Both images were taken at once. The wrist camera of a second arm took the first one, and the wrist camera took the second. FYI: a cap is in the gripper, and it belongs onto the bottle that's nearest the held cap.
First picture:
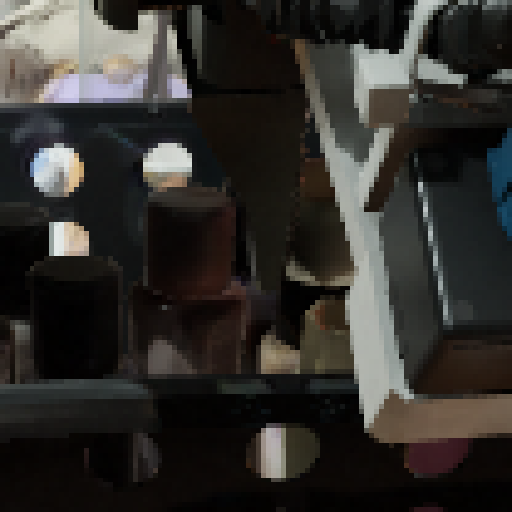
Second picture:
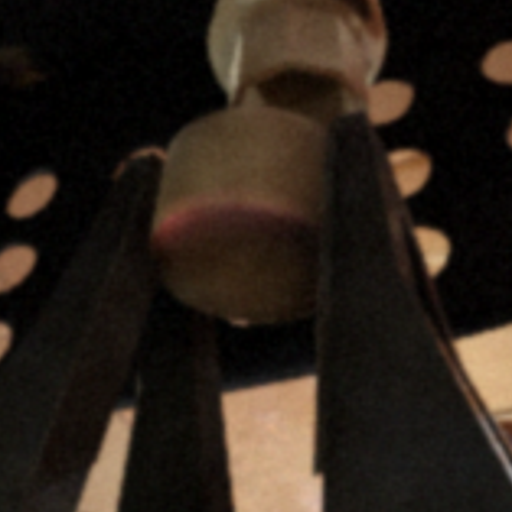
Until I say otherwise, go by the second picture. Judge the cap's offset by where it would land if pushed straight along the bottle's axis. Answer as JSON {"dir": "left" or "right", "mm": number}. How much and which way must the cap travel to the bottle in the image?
{"dir": "right", "mm": 5.5}

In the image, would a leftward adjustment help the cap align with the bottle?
No

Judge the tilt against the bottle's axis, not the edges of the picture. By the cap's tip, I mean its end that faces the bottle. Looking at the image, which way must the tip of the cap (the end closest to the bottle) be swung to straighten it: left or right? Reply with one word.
left

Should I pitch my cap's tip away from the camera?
Yes.
